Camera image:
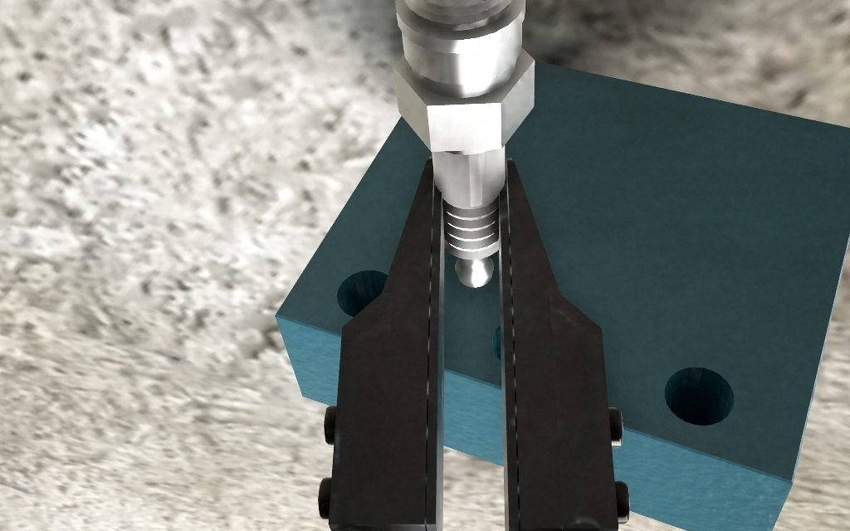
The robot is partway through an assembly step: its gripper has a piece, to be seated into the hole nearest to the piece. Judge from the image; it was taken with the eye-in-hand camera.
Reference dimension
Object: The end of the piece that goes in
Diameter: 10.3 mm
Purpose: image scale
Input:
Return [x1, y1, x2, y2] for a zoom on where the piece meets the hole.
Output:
[360, 50, 700, 390]
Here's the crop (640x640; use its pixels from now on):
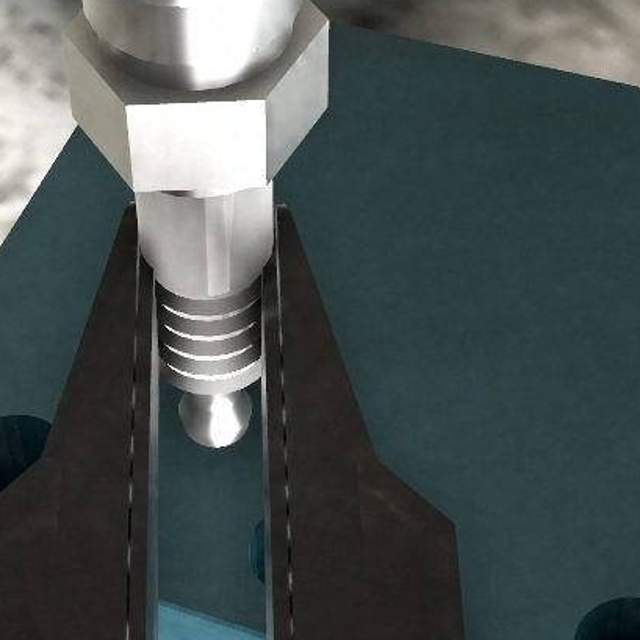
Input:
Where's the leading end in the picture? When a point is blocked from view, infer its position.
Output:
(216, 422)
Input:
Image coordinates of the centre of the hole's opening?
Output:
(308, 549)
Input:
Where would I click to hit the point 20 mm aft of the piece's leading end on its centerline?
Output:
(207, 264)
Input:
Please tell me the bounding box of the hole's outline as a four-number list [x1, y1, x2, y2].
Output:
[247, 500, 369, 601]
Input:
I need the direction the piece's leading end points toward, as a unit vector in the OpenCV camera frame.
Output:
[0.07, 0.63, 0.77]
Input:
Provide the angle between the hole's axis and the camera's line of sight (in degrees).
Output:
34
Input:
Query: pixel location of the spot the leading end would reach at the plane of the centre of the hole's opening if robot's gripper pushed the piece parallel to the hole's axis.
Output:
(223, 517)
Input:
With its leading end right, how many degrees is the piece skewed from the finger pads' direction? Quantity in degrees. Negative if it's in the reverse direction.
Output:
+2
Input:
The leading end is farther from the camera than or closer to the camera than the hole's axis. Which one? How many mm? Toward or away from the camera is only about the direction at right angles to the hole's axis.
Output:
4 mm farther
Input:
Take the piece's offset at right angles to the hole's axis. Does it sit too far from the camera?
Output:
Yes.
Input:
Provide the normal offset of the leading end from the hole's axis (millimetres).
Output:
9
